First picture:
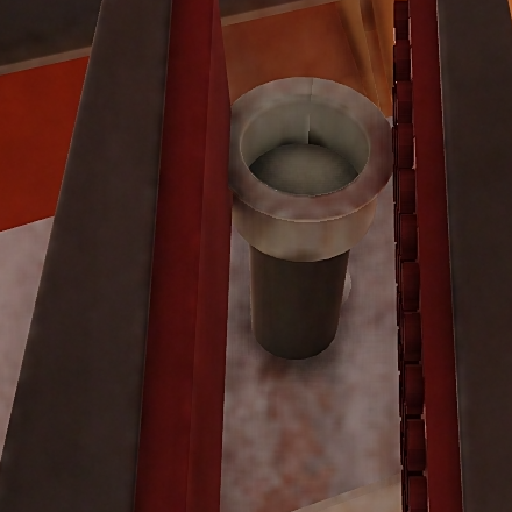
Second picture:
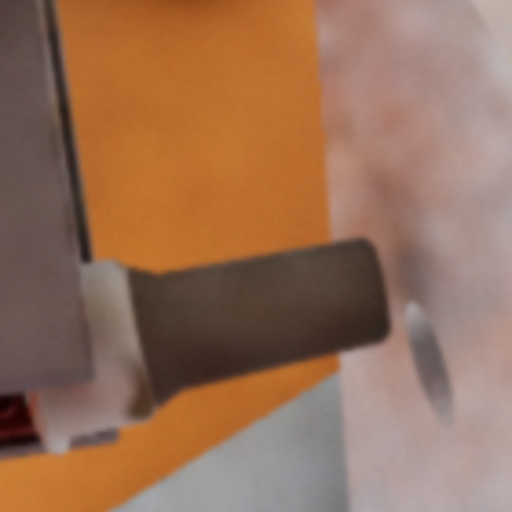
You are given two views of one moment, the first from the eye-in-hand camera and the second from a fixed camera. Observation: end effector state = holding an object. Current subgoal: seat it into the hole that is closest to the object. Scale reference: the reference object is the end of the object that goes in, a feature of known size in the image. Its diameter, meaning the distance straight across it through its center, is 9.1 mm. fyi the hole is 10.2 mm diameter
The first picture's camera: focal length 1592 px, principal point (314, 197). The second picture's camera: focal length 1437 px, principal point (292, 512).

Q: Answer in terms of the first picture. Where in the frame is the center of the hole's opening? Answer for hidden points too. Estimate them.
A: (299, 284)
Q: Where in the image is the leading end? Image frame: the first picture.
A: (294, 326)
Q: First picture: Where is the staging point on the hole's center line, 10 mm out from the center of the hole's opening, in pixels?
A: (295, 213)
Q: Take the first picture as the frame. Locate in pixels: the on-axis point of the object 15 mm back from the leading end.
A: (299, 233)
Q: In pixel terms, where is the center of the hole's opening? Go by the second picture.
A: (429, 365)
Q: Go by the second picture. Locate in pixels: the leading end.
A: (381, 288)
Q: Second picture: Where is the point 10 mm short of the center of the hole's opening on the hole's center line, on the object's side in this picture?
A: (307, 405)
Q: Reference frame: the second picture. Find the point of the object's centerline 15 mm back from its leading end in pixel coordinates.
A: (190, 328)
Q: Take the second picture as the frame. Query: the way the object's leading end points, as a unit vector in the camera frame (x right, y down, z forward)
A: [0.98, -0.20, 0.01]
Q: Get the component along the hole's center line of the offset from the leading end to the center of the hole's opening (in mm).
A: 1.6
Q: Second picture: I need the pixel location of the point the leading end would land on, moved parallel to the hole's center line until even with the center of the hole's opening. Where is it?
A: (401, 282)
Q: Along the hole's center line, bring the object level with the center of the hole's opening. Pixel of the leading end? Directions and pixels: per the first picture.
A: (295, 337)
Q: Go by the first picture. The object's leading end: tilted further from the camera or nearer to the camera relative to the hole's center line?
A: Further
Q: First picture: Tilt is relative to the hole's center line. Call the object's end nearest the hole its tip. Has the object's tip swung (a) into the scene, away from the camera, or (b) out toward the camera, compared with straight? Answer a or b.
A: a
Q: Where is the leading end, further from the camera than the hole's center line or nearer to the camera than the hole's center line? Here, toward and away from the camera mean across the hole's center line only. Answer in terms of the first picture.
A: Nearer
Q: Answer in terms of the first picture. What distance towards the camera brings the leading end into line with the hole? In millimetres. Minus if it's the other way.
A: -6.8
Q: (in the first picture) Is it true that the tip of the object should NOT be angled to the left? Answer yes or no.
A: yes
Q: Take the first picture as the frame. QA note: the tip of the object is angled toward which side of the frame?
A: Left
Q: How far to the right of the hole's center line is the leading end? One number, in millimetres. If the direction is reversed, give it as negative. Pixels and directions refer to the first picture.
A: -0.8
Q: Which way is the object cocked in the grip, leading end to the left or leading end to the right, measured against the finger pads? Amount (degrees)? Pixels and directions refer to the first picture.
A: 4° left
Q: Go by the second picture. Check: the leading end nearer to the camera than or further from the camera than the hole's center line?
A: Further
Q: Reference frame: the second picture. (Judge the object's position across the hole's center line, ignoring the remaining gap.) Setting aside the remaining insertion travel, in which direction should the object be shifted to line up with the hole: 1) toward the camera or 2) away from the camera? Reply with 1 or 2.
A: 1
